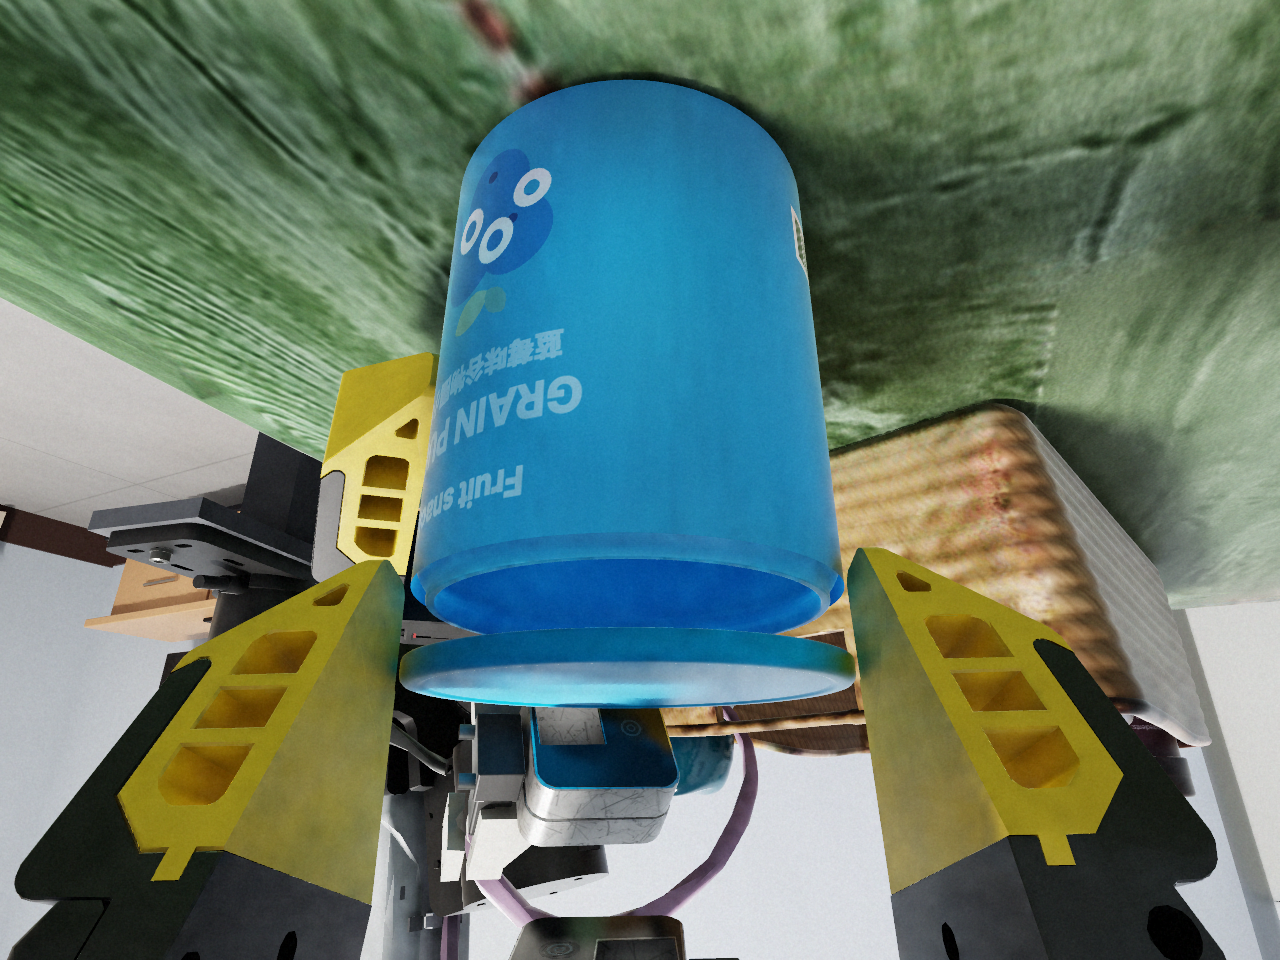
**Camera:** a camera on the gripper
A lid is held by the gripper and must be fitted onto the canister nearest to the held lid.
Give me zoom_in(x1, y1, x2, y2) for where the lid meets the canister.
zoom_in(230, 220, 970, 960)
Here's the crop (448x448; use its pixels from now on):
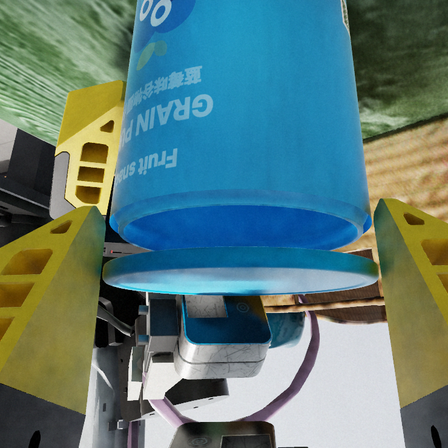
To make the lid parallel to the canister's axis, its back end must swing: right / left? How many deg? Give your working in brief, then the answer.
Leading end at (241, 270)
10 mm back along its center line: (241, 297)
If it were straight, that would be at (241, 297)
The difference has a component of 0.1 px right
At about 2.68 px/mm, that's 0.1 / 2.68 = 0.0 mm
Its back end leans asin(0.0 / 10) = 0° that way
=> 0 deg
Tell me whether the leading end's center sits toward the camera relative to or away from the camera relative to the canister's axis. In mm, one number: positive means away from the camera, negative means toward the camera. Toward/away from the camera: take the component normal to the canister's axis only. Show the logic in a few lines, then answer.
Leading end at (241, 270), canister at (241, 238)
Gap along the axis ≈ 10.5 mm
Pushed straight on, it lands at (241, 243)
Its miss has a component of 4.2 px away from the camera
Scale that way ≈ 0.57 px/mm
Offset = 4.2 / 0.57 = 7.4 mm
=> 7.4
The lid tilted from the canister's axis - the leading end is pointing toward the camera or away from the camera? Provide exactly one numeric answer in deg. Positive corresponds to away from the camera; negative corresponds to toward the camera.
-1
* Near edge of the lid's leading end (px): (241, 245)
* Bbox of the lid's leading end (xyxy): [104, 246, 377, 284]
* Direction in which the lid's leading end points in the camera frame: [0.00, -0.93, 0.38]
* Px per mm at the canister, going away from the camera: 0.6
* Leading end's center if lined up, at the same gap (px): (241, 267)
